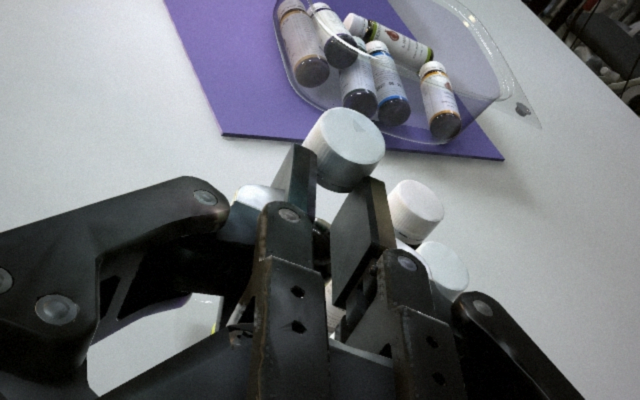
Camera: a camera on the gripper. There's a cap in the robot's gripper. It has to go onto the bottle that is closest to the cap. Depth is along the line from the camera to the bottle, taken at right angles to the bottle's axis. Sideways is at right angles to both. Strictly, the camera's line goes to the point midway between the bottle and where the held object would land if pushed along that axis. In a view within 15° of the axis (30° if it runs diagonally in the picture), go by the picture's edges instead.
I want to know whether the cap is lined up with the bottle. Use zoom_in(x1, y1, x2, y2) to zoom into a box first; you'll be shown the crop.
zoom_in(170, 100, 380, 310)
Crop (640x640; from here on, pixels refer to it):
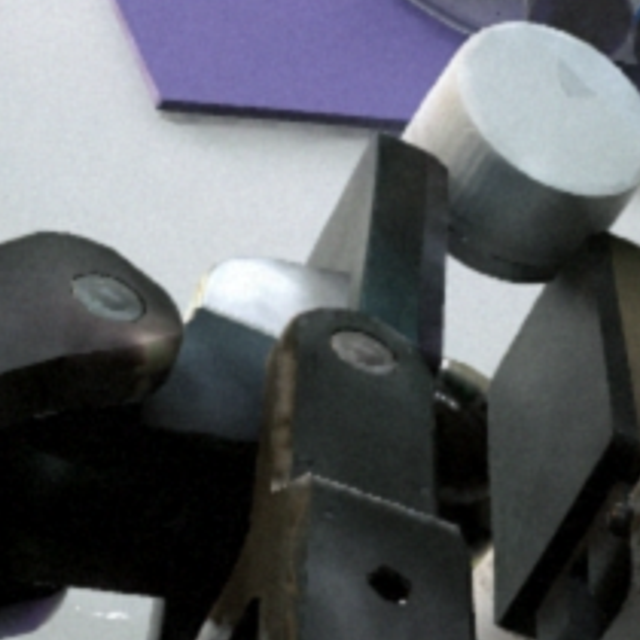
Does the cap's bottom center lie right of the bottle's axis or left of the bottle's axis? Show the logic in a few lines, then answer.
Bottom at (495, 195), bottle at (459, 414)
Gap along the axis ≈ 27.1 mm
Pushed straight on, it lands at (371, 369)
Its miss has a component of 97.7 px left
Scale that way ≈ 9.41 px/mm
Offset = 97.7 / 9.41 = 10.4 mm
Final answer: left
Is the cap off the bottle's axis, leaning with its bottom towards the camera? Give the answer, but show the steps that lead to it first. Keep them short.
If it were straight, the cap would be seen about 57° from end-on
It's seen about 47° from end-on
Its rear end leans 57 - 47 = 10° towards the camera, so its bottom points away from the camera
Final answer: no
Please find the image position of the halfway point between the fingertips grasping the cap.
(469, 273)
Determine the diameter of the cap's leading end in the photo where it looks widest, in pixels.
221 px
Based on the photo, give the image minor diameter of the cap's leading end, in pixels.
149 px
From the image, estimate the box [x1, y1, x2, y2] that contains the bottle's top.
[392, 355, 524, 474]
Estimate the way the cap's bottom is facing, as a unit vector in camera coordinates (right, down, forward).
[-0.42, 0.56, 0.72]
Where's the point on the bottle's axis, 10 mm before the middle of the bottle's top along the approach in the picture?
(505, 354)
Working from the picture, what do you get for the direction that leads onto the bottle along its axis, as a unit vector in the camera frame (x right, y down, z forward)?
[-0.47, 0.65, 0.60]
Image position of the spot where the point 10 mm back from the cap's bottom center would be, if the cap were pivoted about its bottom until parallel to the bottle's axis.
(547, 122)
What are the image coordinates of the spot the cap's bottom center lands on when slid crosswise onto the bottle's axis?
(590, 245)
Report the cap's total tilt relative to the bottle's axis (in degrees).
9°
